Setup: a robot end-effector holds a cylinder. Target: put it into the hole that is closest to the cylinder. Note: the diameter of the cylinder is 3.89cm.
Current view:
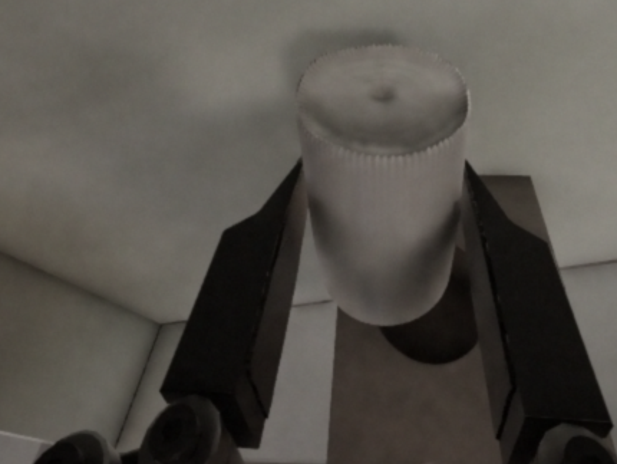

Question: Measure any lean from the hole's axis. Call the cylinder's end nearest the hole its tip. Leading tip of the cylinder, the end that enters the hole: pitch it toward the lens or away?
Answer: Away

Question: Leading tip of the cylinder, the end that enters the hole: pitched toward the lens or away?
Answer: Toward the lens

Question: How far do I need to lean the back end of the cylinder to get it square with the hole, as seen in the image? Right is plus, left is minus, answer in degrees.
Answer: 2°

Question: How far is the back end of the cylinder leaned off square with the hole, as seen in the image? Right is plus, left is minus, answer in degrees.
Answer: -2°

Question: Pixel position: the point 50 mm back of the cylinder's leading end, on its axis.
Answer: (381, 134)

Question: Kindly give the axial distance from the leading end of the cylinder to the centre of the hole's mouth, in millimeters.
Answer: 26 mm

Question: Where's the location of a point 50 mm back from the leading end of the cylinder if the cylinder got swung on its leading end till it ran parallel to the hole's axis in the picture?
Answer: (385, 154)

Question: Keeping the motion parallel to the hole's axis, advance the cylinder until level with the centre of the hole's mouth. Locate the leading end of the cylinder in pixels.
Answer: (383, 291)
